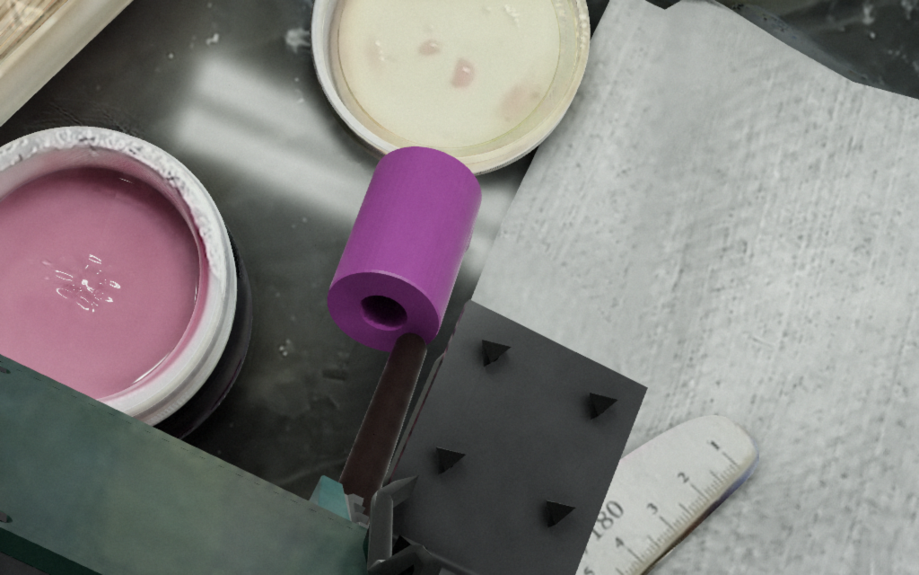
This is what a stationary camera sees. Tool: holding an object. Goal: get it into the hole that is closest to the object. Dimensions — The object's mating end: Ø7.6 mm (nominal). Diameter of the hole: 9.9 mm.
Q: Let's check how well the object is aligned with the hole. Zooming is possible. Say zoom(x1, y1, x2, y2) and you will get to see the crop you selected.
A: zoom(320, 270, 500, 450)
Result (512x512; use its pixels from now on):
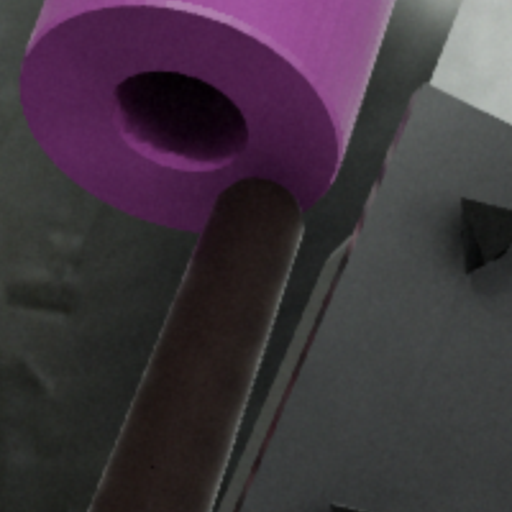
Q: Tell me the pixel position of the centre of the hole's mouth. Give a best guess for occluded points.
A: (178, 121)
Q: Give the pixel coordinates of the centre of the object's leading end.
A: (265, 198)
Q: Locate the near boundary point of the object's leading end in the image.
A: (275, 171)
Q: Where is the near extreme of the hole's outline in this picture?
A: (193, 76)
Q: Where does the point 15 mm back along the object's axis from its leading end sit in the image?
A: (206, 356)
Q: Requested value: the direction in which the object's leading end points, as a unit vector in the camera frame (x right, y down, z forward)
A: [0.25, -0.70, 0.67]
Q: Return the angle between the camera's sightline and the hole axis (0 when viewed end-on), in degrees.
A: 49.8
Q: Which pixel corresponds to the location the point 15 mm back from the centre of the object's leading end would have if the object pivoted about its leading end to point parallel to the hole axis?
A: (210, 358)
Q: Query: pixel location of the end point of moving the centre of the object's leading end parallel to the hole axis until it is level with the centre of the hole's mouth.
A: (268, 189)
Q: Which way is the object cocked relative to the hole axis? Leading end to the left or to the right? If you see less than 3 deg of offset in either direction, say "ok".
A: ok
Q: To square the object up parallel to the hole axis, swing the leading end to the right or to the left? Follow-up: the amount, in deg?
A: 1.2 deg left
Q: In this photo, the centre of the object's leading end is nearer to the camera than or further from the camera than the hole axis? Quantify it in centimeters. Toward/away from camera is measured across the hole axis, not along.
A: 0.37 cm further
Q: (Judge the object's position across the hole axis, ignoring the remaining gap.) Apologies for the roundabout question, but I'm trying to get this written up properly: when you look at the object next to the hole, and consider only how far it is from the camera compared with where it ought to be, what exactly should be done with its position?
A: Move it closer to the camera
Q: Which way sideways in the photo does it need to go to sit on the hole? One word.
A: left
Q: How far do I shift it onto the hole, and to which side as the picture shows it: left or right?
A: 7.5 mm to the left
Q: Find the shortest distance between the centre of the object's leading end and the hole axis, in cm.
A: 0.83
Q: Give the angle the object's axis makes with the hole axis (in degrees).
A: 1.2
